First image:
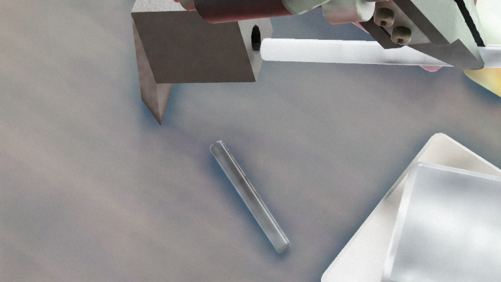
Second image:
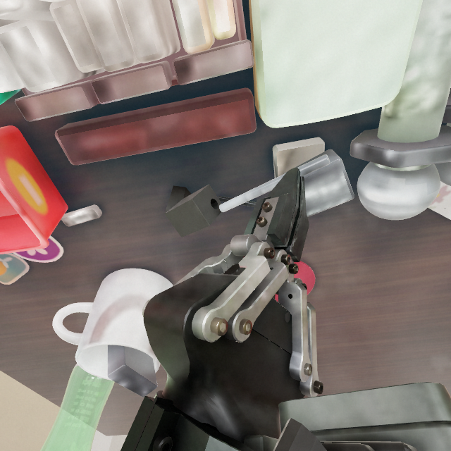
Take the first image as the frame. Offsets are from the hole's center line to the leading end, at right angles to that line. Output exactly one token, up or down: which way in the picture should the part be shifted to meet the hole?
up

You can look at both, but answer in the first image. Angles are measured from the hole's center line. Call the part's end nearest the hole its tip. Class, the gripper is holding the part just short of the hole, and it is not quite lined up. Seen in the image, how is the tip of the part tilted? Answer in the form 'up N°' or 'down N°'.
up 3°

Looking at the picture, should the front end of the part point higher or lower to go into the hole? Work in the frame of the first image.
lower

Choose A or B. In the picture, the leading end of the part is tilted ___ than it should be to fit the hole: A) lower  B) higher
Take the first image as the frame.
B

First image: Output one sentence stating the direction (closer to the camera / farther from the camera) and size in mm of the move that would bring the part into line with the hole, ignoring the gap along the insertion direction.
Move it 4.8 mm farther from the camera.
